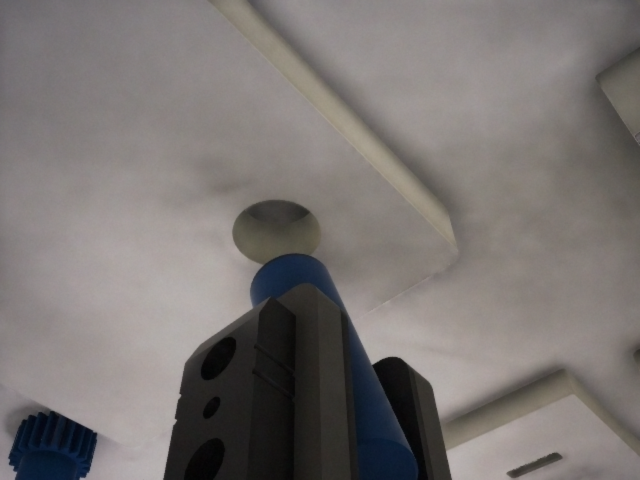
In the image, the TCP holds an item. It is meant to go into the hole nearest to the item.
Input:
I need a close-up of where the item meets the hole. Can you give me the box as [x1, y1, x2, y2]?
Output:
[160, 130, 350, 320]
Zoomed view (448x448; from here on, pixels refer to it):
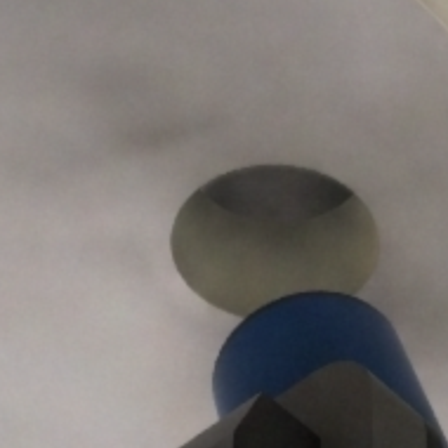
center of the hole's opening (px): (275, 247)
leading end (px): (308, 373)
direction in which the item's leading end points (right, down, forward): [-0.22, -0.46, 0.86]

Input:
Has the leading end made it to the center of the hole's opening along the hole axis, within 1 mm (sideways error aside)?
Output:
no
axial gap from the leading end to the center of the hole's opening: 1.11 cm
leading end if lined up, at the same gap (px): (272, 340)
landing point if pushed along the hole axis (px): (309, 280)

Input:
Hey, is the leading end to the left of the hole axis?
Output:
no

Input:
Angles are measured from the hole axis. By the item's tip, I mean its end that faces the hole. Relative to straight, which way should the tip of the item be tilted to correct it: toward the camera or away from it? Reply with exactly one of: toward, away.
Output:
toward

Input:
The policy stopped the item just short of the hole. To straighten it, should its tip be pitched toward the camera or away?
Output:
Its tip should be pitched toward the camera.

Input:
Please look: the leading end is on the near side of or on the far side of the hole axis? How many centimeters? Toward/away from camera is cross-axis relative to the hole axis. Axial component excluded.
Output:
far side, 0.37 cm

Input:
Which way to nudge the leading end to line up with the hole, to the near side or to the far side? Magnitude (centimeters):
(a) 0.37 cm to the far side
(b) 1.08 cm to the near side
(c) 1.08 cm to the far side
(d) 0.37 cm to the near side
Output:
d
